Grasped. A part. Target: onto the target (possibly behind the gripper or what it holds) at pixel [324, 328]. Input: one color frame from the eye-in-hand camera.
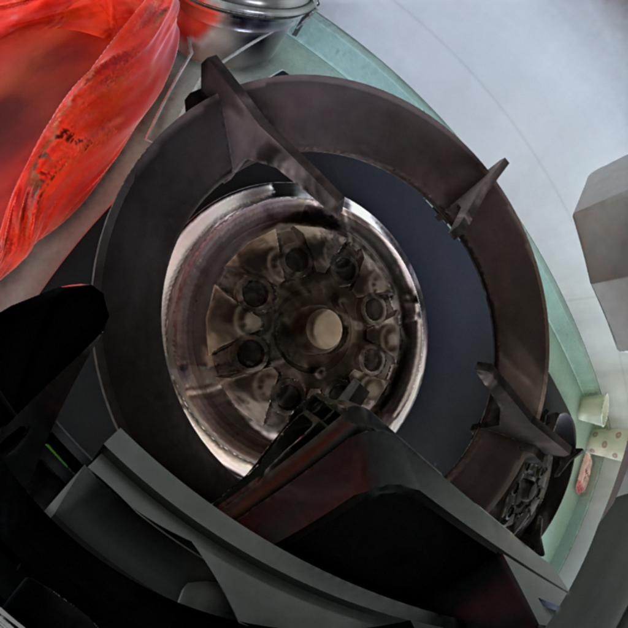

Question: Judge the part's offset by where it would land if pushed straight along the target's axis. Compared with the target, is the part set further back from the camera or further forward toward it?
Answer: Further back

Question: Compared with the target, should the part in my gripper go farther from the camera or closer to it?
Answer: It should go closer to the camera.

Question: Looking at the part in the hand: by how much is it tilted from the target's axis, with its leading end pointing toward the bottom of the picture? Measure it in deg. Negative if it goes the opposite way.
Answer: 9

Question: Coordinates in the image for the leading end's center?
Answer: [364, 317]

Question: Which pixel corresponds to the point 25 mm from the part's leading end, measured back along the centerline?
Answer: [393, 305]

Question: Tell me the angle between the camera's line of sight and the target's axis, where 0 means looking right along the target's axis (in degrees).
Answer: 27

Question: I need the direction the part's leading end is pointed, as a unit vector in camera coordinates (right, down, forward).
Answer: [-0.38, 0.24, 0.89]

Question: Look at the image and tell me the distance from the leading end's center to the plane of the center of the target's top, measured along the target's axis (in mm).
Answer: 43.5

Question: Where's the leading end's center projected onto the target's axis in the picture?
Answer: [362, 324]

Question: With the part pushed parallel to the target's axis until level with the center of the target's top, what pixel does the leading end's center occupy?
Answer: [326, 323]
